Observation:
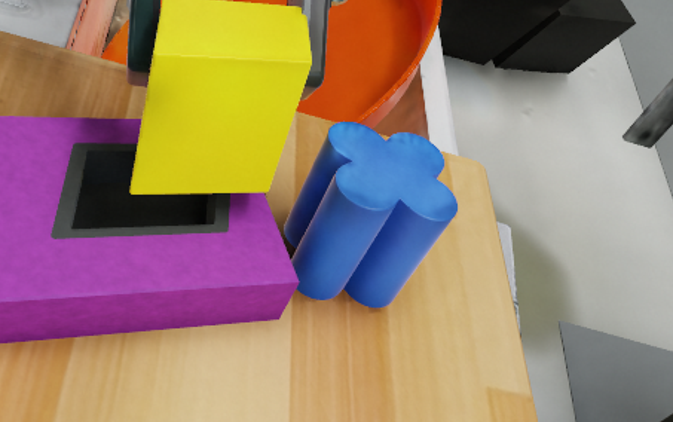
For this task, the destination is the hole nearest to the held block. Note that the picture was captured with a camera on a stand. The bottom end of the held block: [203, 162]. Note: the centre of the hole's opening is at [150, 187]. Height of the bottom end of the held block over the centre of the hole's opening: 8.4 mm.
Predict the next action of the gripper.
Swing the held block's top 3° right and 6° toward the camera, pivoting on its lower end. Shift the held block 12.2 mm left and 7.0 mm toward the camera. Then push it straight in.
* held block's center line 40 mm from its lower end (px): [236, 28]
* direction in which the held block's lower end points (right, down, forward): [-0.23, 0.67, 0.71]
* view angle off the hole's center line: 46°
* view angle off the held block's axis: 55°
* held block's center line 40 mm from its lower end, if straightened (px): [242, 40]
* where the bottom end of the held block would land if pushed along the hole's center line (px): [196, 183]
